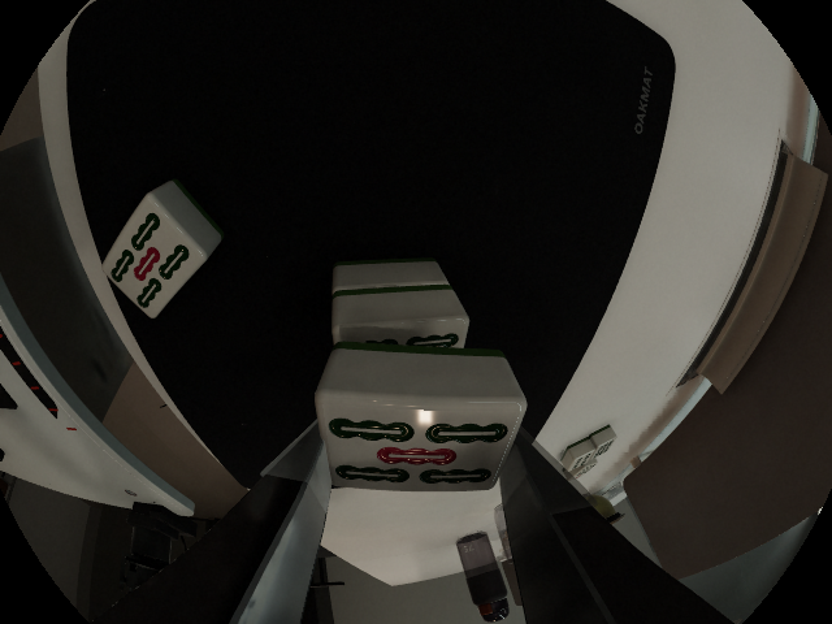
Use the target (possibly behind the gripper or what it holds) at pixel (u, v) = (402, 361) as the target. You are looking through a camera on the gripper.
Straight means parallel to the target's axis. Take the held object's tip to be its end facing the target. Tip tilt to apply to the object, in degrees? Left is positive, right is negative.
+8°
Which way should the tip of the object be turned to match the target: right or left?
Left
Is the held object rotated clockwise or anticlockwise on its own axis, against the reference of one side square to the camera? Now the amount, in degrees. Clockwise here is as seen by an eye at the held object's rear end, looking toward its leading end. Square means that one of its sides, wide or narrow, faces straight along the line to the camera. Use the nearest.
6° clockwise
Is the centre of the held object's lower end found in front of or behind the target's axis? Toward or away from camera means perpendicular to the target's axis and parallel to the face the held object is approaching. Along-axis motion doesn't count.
In front
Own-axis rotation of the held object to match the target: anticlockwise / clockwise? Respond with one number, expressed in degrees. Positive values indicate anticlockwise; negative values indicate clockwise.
+1
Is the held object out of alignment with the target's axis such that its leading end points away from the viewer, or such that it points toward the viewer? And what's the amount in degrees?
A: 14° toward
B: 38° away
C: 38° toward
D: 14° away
D
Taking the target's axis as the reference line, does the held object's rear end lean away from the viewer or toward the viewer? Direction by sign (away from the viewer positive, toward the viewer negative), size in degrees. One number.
-14
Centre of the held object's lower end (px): (415, 395)
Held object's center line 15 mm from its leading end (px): (417, 434)
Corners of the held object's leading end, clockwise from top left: (333, 338), (505, 347), (481, 436), (340, 431)
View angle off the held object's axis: 40°
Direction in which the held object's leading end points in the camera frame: [-0.02, -0.41, 0.91]
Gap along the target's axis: 19.7 mm
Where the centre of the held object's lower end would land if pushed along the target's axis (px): (403, 347)
